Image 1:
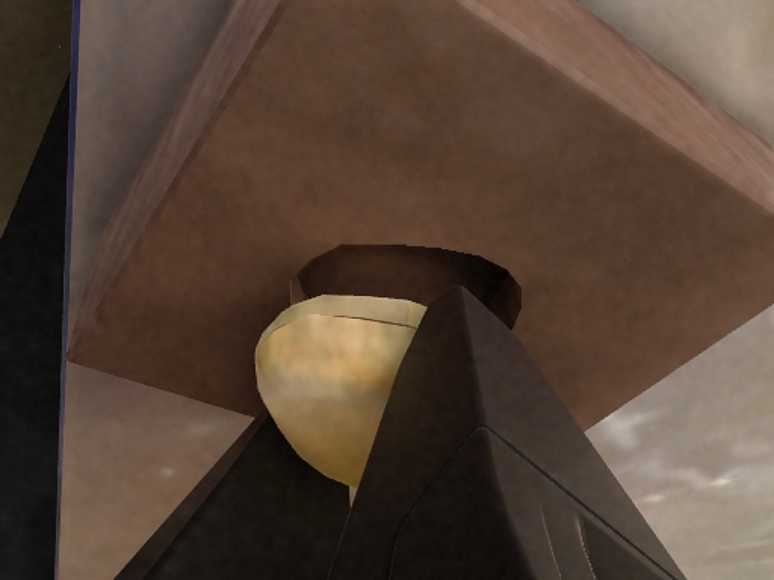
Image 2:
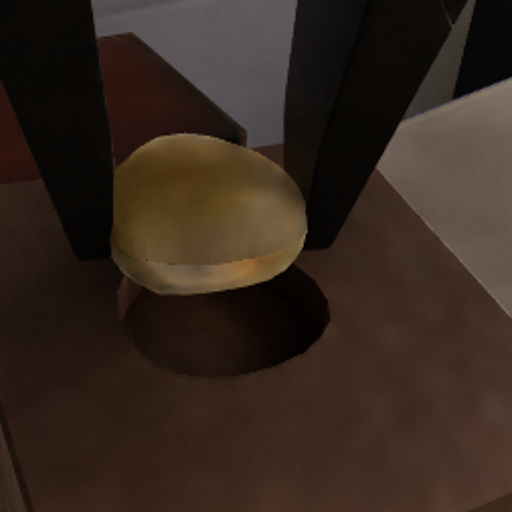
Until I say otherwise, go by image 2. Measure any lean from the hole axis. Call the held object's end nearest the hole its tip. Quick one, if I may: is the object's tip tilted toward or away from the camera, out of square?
Toward
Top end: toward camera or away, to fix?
toward
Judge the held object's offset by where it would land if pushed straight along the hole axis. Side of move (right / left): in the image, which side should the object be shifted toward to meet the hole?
Right
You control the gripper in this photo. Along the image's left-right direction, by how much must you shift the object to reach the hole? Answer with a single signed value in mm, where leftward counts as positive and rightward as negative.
-4 mm
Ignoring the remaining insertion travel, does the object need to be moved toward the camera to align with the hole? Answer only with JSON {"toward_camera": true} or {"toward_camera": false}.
{"toward_camera": true}
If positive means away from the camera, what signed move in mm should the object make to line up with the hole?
-1 mm
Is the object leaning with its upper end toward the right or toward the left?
Its upper end is leaning toward the left.
